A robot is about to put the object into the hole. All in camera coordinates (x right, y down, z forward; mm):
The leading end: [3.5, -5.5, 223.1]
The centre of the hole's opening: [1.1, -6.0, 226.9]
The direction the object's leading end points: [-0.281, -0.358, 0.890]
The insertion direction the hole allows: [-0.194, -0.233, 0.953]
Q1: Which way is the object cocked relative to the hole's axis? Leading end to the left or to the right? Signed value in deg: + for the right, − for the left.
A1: -5
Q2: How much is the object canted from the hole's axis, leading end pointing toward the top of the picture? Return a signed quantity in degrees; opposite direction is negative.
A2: 8
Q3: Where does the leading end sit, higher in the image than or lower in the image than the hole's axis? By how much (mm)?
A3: 0.5 mm higher
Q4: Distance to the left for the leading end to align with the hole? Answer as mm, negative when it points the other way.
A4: 1.6
